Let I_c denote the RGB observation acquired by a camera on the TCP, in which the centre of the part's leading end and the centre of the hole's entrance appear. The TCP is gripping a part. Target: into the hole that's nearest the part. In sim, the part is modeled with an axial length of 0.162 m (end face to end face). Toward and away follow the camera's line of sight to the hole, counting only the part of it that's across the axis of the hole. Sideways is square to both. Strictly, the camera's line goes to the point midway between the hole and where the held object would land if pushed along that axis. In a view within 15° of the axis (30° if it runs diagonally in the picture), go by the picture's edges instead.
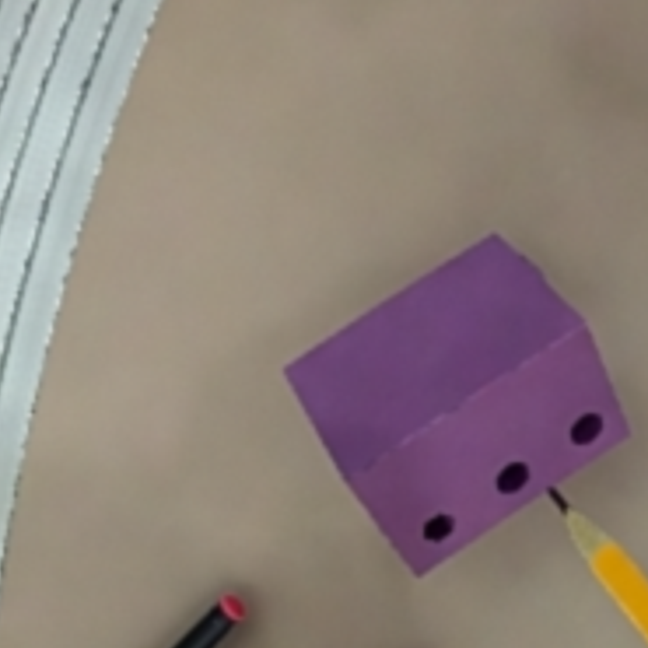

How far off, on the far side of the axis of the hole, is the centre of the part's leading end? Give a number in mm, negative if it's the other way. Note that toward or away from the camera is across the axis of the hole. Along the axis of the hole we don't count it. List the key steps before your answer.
Leading end at [549, 488], hole at [513, 477]
Gap along the axis ≈ 11.2 mm
Pushed straight in, it lands at [526, 460]
Its miss has a component of 5.2 px towards the camera
Scale that way ≈ 3.02 px/mm
Offset = 5.2 / 3.02 = 1.7 mm
So: -1.7
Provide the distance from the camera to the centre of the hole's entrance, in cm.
25.4 cm
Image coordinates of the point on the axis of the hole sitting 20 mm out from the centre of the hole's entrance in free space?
[553, 529]
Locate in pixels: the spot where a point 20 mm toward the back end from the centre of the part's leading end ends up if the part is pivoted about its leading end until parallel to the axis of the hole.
[592, 542]
